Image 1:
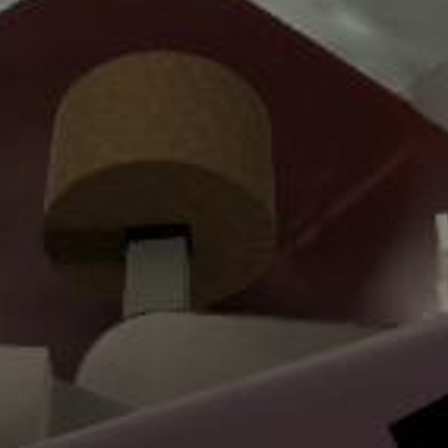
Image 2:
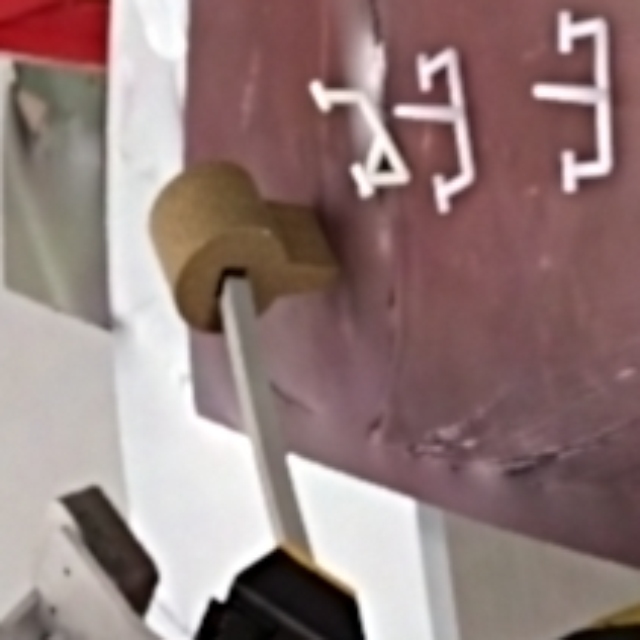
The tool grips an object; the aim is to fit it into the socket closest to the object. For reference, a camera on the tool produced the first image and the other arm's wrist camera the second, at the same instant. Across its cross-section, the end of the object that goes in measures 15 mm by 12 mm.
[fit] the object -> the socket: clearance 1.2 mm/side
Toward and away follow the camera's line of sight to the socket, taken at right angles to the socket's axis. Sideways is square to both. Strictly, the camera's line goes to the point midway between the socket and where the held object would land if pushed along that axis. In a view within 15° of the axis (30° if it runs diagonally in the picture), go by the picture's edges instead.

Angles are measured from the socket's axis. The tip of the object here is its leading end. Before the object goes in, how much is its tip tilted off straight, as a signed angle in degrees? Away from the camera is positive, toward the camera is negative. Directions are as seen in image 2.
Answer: +9°

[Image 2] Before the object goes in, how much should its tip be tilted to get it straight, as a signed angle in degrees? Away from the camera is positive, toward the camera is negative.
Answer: -9°

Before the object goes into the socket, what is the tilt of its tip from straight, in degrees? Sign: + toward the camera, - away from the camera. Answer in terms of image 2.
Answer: -9°

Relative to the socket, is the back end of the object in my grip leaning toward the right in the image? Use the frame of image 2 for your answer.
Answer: No

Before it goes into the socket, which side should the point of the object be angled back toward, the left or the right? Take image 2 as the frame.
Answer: It should be angled back toward the left.

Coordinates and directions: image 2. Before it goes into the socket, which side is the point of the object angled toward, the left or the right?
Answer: It's angled toward the right.
